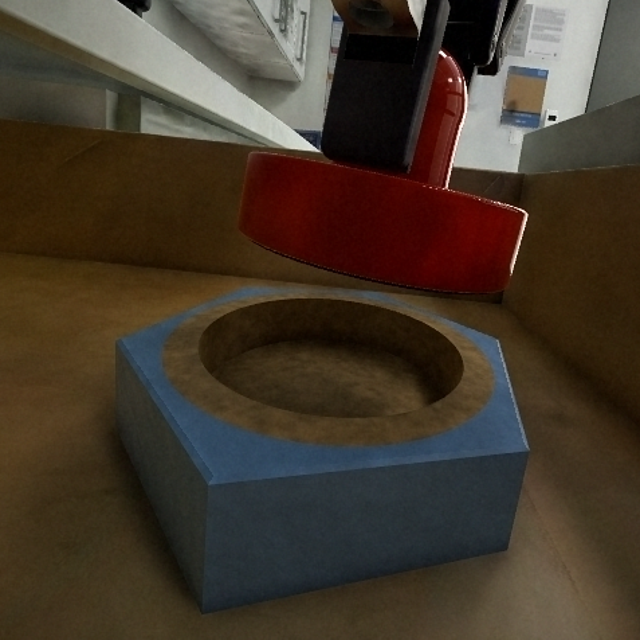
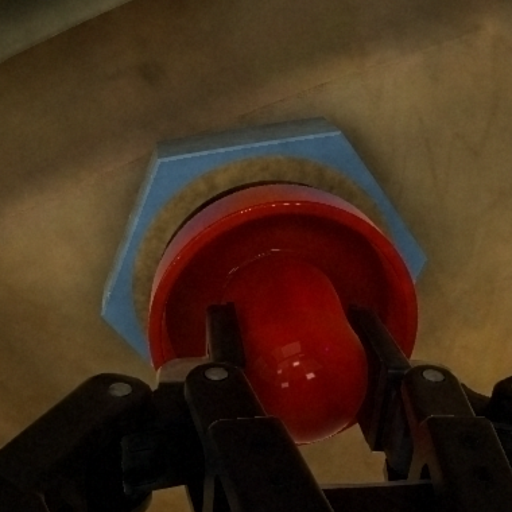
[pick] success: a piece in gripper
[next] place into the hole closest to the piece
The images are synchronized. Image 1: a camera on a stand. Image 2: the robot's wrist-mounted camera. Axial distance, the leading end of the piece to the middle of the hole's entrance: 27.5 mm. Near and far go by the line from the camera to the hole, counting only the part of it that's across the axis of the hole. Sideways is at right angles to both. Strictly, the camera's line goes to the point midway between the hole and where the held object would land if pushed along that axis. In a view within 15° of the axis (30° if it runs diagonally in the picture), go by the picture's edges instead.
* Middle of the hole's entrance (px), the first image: [335, 338]
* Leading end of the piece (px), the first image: [372, 252]
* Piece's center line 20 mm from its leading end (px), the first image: [387, 183]
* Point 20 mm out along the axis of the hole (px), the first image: [342, 274]
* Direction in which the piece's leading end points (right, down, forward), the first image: [-0.21, 0.96, 0.16]
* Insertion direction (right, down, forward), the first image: [-0.12, 0.98, 0.17]
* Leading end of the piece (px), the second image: [277, 307]
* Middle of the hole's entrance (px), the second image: [268, 287]
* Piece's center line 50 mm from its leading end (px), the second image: [306, 395]
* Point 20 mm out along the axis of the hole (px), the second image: [279, 316]
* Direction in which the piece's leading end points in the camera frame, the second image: [-0.03, -0.39, 0.92]
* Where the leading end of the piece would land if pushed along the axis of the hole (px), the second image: [262, 268]
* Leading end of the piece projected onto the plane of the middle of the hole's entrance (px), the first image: [360, 342]
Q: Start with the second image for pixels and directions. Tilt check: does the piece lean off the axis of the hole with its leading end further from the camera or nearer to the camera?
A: Further
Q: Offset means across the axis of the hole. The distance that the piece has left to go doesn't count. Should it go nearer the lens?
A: No
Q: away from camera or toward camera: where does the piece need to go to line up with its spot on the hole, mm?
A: away from camera, 7.7 mm
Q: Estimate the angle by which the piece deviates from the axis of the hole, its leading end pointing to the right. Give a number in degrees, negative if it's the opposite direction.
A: 1
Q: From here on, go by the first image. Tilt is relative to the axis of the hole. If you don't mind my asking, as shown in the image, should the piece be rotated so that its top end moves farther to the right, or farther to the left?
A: Its top end should move 5° farther to the left.
